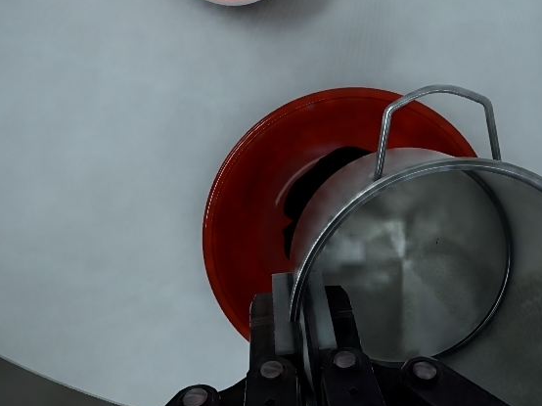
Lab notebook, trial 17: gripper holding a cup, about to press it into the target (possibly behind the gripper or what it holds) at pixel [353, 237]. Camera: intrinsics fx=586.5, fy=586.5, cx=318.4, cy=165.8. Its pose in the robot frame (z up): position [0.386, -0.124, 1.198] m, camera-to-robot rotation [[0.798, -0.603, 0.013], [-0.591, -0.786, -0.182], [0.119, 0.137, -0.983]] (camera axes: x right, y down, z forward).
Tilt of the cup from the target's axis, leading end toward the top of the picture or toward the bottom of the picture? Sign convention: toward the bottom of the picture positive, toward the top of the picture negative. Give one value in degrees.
0.7
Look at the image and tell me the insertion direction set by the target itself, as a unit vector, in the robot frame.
[0.00, 0.00, -1.00]
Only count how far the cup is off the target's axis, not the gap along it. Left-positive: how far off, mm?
-4 mm
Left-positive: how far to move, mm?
4 mm
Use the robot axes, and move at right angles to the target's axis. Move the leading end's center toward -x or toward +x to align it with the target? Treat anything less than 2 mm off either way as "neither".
-x
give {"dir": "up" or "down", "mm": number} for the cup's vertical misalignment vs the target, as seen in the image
{"dir": "up", "mm": 14}
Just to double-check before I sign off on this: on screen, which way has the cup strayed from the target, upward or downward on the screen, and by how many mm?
Upward, 14 mm
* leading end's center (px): [403, 260]
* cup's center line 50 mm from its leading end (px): [440, 306]
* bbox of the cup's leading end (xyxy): [291, 148, 511, 367]
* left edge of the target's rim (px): [210, 242]
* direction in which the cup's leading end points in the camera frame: [-0.09, -0.13, 0.99]
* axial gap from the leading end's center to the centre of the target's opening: 87 mm
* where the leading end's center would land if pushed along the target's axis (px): [360, 212]
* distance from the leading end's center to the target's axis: 14 mm
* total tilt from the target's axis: 1.8°
